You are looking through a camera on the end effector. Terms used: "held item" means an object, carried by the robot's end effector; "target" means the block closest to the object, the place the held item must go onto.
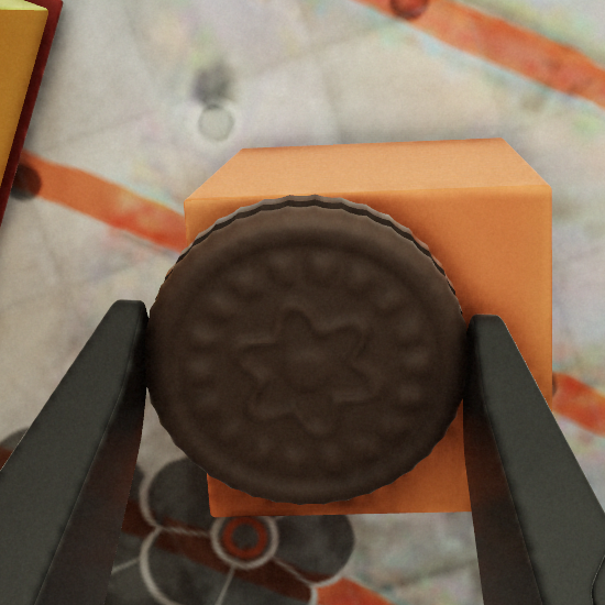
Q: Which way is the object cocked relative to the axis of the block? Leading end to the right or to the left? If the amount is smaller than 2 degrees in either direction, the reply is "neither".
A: left

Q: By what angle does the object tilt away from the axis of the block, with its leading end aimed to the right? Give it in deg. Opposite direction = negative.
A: -4

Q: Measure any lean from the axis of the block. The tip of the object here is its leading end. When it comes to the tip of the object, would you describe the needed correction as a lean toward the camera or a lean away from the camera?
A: Away

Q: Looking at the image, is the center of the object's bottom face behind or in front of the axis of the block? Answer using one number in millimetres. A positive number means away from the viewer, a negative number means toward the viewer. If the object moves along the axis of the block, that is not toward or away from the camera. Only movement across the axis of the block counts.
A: -5.3

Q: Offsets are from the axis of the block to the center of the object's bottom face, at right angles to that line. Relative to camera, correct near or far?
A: Far
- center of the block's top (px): (373, 360)
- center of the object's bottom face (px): (308, 339)
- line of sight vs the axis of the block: 22 degrees
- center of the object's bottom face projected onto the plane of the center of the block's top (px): (312, 322)
